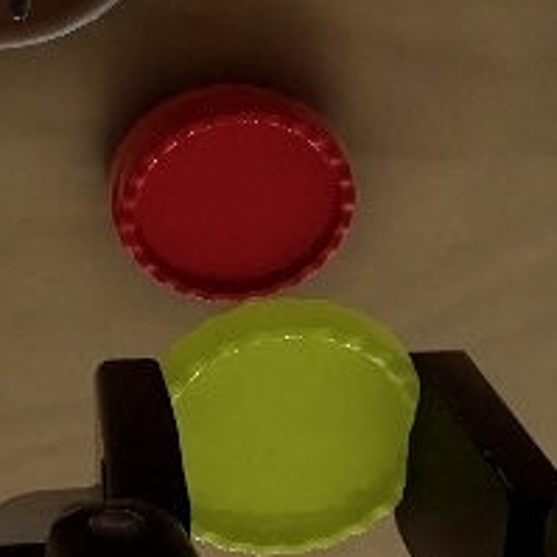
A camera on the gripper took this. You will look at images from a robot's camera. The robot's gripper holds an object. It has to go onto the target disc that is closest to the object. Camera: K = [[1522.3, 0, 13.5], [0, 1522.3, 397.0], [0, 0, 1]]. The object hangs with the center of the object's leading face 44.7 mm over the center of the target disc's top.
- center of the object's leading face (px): (277, 415)
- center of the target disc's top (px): (237, 212)
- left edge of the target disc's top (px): (121, 234)
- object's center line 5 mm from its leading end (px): (284, 442)
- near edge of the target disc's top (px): (220, 113)
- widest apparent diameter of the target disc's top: 237 px
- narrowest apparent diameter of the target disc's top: 190 px
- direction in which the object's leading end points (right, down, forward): [-0.01, -0.58, 0.82]
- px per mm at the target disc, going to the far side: 6.0
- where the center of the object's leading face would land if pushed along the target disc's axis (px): (238, 189)
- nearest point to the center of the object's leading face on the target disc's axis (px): (276, 439)
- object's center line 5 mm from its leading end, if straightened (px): (283, 446)

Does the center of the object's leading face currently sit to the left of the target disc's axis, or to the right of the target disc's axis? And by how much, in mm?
right, 0.6 mm

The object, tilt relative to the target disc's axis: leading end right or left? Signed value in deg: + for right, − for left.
-2

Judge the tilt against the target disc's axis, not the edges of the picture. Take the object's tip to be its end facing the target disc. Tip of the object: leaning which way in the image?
Left

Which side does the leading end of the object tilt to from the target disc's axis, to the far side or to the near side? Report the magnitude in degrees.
far side, 6°

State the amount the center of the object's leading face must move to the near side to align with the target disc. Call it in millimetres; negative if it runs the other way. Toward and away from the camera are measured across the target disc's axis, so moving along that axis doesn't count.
-3.7
